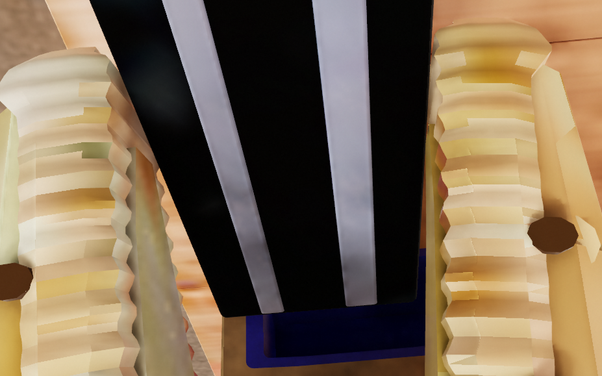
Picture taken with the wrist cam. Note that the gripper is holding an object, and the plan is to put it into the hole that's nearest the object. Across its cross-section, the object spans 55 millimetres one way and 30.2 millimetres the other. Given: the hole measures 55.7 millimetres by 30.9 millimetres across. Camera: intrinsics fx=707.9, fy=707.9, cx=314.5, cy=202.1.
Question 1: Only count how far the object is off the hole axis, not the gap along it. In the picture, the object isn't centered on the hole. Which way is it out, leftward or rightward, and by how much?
Leftward, 10.4 mm

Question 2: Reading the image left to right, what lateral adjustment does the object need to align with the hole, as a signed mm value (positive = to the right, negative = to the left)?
+10.4 mm

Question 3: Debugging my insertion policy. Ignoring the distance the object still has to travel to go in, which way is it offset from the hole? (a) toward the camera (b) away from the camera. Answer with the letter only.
b
